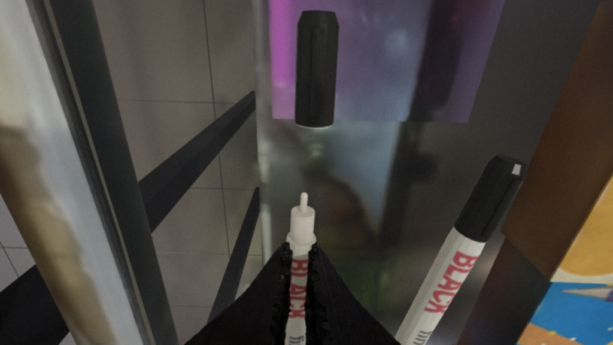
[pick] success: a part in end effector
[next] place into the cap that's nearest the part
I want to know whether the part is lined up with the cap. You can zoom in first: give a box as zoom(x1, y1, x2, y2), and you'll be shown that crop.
zoom(210, 80, 410, 280)
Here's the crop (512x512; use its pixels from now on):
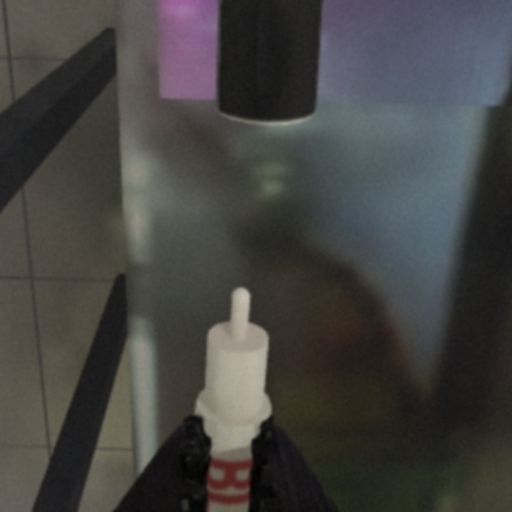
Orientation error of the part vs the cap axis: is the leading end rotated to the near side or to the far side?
far side
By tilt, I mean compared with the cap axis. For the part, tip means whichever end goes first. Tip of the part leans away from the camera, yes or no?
Yes
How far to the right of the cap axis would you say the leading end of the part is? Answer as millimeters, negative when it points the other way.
-2.0
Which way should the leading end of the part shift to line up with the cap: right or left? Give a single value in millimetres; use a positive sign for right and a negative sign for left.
2.0
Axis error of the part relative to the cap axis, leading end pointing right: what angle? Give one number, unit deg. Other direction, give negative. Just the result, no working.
1.8
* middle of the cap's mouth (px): (265, 111)
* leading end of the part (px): (241, 288)
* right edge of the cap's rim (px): (308, 112)
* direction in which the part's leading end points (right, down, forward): [0.06, -0.92, -0.39]
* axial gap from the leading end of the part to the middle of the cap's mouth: 21.9 mm
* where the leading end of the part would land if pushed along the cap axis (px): (247, 106)
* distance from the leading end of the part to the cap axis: 2.7 mm
